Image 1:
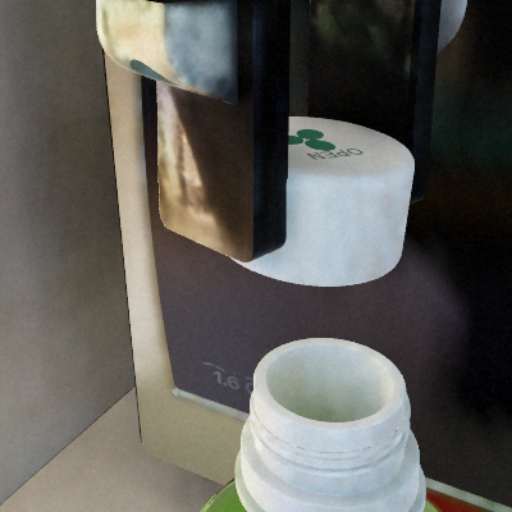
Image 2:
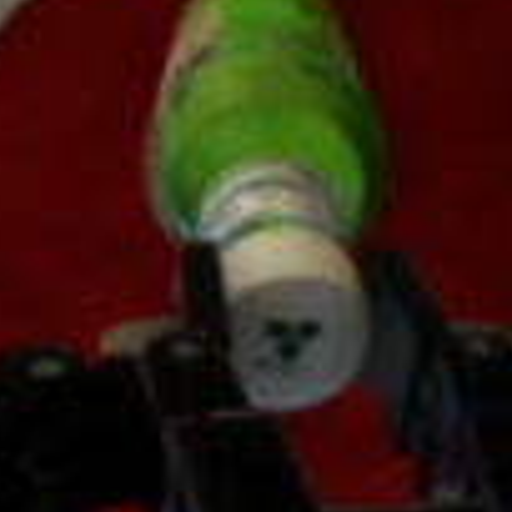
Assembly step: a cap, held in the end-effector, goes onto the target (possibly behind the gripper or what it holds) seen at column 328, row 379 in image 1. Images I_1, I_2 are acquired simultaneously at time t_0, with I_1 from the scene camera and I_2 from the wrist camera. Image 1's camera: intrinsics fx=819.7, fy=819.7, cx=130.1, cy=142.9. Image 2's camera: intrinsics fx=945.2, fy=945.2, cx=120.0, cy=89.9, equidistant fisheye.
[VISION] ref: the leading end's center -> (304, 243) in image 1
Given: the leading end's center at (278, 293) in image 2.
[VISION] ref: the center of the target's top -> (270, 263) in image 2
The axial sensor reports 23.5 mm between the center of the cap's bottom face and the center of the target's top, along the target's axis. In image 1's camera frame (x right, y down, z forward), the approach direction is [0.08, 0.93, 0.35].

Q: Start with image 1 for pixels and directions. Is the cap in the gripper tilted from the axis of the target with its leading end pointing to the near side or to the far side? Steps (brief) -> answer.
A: If it were straight, the cap would be seen about 62° from end-on
It's seen about 64° from end-on
Its rear end leans 64 - 62 = 2° to the far side, so its leading end points to the near side
=> Near side
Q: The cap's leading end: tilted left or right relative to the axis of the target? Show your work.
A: Leading end at (304, 243)
10 mm back along its center line: (311, 187)
If it were straight, that would be at (304, 187)
The difference has a component of 7.0 px right
At about 6.44 px/mm, that's 7.0 / 6.44 = 1.1 mm
Its rear end leans asin(1.1 / 10) = 6° that way, so its leading end points left
=> Left
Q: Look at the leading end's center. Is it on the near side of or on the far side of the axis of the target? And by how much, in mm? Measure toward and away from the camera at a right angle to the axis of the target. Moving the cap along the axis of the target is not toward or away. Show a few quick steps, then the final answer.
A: Image 1: leading end at (304, 243), target at (328, 379)
Image 2: leading end at (278, 293), target at (270, 263)
Let g be the gap along the axis, d the offset away from image 1's camera, and s the offset to the right in image 1
s ≈ -3.7 mm
In image 1 it looks 21.2 mm out along the axis: 0.8 g + 0.6 d + 0.01 s = 21.2
In image 2 it looks 5.9 mm out along the axis: 0.46 g - 0.5 d + 0.73 s = 5.9
Solving: g = 23.3 mm, d = 4.3 mm
=> Far side, 4.3 mm
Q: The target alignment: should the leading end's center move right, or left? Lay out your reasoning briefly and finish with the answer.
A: Leading end at (304, 243), target at (328, 379)
Gap along the axis ≈ 23.5 mm
Pushed straight on, it lands at (305, 363)
Its miss has a component of 22.4 px left
Scale that way ≈ 6.02 px/mm
Offset = 22.4 / 6.02 = 3.7 mm
=> Right
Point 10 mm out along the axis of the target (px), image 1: (328, 329)
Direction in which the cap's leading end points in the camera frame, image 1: [-0.03, 0.94, 0.34]
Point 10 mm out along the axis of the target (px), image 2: (271, 285)
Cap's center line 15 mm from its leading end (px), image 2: (289, 339)
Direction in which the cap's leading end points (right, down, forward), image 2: [0.02, -0.34, 0.94]
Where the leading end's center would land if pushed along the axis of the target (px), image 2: (275, 240)
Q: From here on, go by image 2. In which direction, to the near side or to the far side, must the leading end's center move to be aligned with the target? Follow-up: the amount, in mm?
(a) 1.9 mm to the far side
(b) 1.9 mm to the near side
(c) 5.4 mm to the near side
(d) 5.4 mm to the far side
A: d
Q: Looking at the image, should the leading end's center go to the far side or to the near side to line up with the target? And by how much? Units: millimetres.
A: Far side, 5.4 mm
